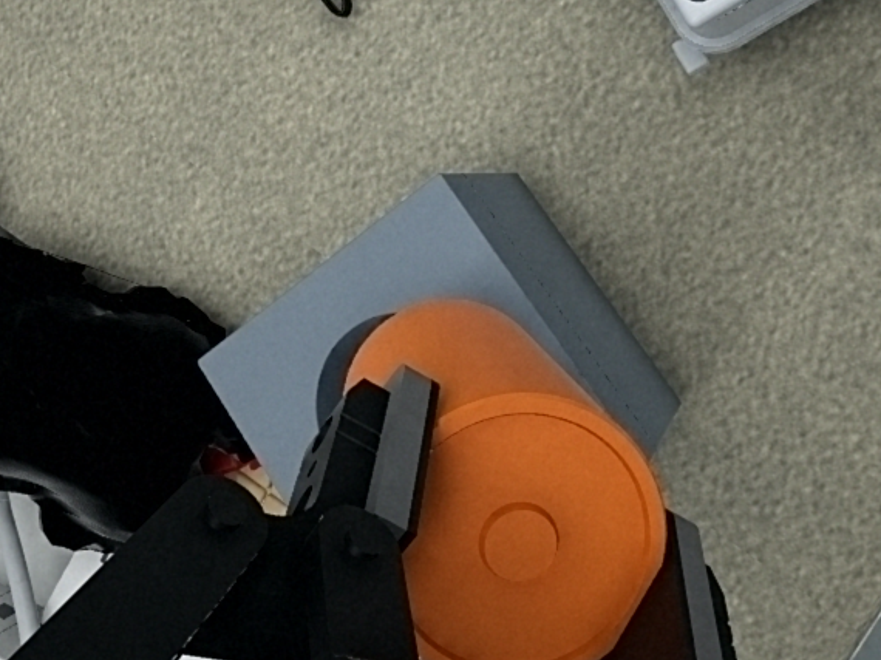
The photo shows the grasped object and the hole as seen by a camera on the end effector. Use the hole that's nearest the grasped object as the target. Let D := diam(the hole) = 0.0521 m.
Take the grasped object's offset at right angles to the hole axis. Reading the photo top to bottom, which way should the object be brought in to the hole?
Toward the bottom
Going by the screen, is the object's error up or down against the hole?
The error is up on the screen.
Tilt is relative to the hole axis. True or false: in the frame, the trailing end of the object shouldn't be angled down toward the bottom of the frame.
True
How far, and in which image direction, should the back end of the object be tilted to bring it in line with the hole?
26° to the left
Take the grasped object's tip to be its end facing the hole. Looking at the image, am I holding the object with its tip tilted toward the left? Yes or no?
Yes
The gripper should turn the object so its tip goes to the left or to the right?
So the tip goes to the right.
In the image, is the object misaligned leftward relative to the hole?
No
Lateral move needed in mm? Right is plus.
-22.5 mm
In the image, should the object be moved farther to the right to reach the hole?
No
